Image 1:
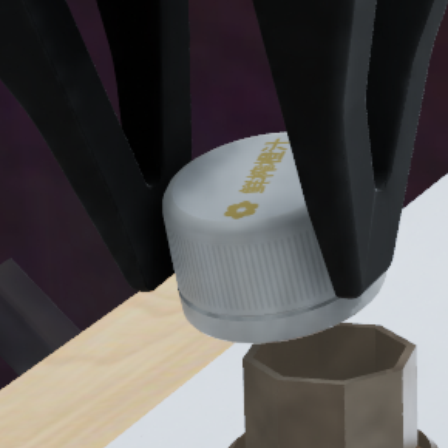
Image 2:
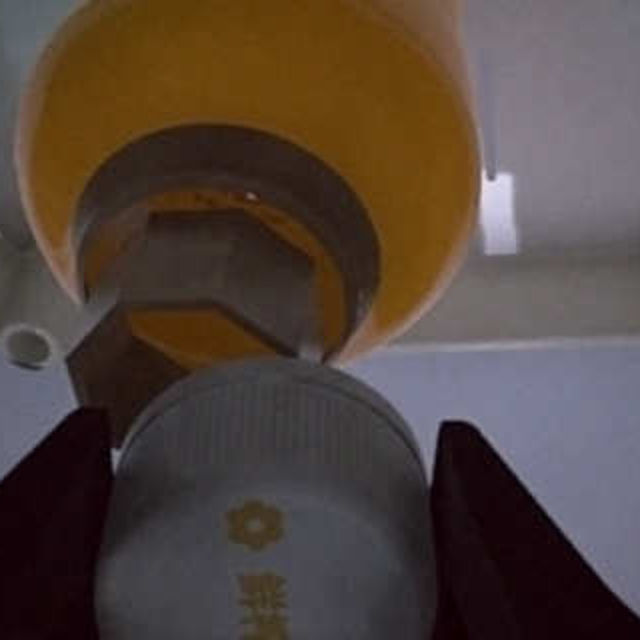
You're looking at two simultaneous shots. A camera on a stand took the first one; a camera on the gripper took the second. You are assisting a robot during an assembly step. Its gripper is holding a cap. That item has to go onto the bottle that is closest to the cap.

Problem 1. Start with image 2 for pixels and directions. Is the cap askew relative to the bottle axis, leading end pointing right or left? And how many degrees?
3° left

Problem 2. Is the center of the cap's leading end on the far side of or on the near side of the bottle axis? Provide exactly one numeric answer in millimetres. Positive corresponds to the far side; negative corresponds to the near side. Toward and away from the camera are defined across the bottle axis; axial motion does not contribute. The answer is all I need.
+4

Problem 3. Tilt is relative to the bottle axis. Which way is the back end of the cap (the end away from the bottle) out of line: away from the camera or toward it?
Toward it

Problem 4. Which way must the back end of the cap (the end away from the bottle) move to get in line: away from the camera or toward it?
Away from the camera
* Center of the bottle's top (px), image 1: [329, 351]
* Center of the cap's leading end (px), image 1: [284, 288]
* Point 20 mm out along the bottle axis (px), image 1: [327, 223]
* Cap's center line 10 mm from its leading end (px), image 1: [271, 231]
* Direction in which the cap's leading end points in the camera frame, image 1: [0.21, 0.85, 0.48]
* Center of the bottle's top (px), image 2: [188, 394]
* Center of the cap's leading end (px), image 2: [272, 491]
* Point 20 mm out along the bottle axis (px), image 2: [146, 543]
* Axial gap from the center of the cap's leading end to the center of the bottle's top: 7 mm
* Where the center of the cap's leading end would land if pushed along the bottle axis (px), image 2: [280, 445]
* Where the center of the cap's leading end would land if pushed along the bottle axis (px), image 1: [285, 330]

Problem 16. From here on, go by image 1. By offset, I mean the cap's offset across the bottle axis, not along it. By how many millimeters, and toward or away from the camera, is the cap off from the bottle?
9 mm away from the camera.

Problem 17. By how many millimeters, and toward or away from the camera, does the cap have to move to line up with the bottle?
9 mm toward the camera.
